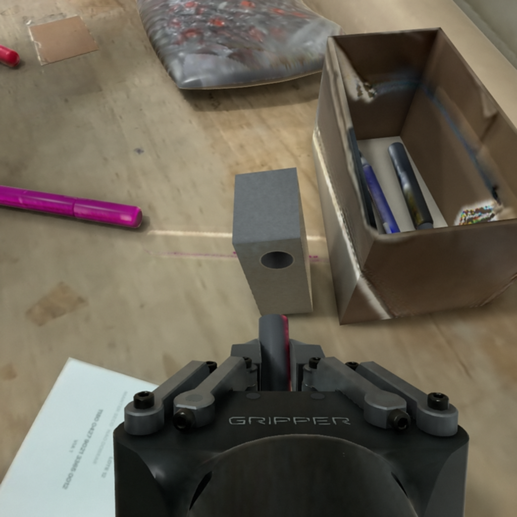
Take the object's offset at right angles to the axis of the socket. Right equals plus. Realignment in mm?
2.5 mm
